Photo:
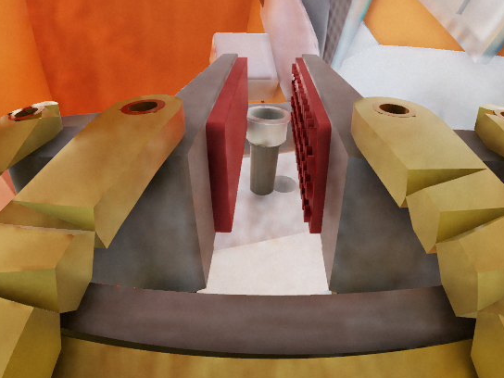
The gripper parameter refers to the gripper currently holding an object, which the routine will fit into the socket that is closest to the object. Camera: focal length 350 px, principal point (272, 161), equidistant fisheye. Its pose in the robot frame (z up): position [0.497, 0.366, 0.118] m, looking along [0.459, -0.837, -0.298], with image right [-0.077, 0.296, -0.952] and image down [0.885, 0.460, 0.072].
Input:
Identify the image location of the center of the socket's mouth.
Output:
(282, 183)

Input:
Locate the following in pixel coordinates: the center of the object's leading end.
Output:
(261, 189)

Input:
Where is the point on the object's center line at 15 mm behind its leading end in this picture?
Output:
(264, 150)

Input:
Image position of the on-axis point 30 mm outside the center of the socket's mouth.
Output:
(294, 107)

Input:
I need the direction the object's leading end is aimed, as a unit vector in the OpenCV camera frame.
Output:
[-0.08, 0.89, 0.45]

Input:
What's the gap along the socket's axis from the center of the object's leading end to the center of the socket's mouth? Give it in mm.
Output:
1.1 mm

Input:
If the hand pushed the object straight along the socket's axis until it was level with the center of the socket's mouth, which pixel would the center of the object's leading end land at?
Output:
(261, 192)

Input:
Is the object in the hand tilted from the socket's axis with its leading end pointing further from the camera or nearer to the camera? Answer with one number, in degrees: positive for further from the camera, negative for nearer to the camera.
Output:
-7

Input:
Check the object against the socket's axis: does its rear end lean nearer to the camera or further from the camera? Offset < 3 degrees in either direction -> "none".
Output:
further

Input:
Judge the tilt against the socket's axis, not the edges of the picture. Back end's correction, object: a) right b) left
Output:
a

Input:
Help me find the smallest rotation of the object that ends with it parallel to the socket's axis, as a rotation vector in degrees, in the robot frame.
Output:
[0, 1, -7]

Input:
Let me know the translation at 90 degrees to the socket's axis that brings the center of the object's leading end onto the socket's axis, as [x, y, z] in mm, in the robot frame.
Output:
[-0.4, -3.5, -8.9]

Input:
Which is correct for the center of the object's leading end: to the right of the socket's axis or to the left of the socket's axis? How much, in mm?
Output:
7.0 mm left

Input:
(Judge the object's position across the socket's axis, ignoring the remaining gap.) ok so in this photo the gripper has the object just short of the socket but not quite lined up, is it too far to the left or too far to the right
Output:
too far to the left

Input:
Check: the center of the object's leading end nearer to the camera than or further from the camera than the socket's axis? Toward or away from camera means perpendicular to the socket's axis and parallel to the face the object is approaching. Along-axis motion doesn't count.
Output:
nearer

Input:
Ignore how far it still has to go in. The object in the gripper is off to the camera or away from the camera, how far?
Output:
To the camera, 6.6 mm.
